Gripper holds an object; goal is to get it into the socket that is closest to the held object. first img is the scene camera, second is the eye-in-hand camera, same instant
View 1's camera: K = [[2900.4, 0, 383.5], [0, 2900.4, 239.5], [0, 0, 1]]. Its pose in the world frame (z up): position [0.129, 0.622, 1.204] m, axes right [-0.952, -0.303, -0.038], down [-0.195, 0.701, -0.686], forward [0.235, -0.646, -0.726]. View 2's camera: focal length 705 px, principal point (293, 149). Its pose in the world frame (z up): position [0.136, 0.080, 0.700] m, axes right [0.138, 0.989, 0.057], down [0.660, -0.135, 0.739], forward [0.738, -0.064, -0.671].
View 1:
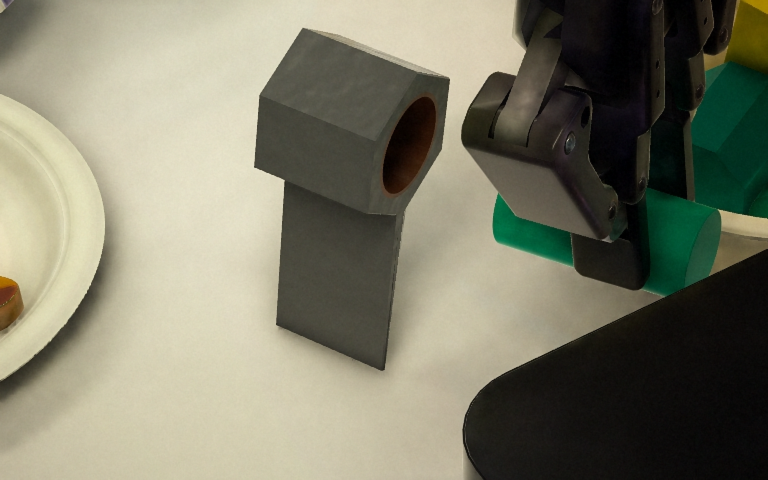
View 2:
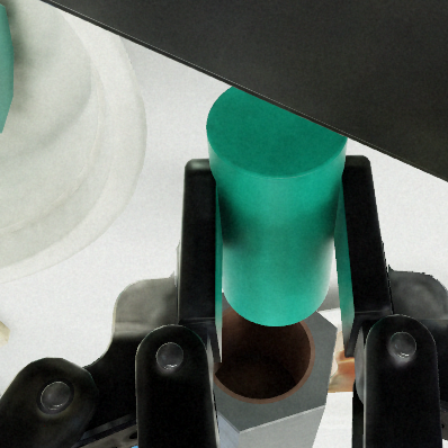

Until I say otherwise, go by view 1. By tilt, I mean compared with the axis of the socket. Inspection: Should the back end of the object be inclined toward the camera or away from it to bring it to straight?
The back end should be inclined 1.6° toward the camera.
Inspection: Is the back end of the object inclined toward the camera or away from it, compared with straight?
The back end is inclined 1.6° away from the camera.
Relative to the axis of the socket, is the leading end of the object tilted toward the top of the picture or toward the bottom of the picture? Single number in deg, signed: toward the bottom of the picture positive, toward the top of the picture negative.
+4.2
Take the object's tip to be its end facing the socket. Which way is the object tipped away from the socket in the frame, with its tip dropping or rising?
dropping
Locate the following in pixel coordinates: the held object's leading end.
(512, 197)
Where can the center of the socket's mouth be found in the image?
(409, 145)
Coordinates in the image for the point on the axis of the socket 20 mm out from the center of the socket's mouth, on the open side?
(468, 168)
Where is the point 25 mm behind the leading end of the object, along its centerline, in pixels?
(591, 221)
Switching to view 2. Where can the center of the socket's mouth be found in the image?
(259, 349)
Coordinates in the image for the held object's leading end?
(275, 277)
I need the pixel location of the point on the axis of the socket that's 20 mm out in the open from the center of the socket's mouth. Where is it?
(264, 315)
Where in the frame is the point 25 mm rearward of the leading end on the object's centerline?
(276, 222)
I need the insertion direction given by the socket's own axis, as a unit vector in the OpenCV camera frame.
[-0.10, 0.67, 0.73]
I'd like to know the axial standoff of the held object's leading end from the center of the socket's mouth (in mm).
36.0
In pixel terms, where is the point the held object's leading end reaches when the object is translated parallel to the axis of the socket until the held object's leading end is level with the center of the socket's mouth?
(265, 342)
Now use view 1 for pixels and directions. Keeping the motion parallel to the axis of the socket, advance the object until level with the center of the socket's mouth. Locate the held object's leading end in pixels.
(406, 154)
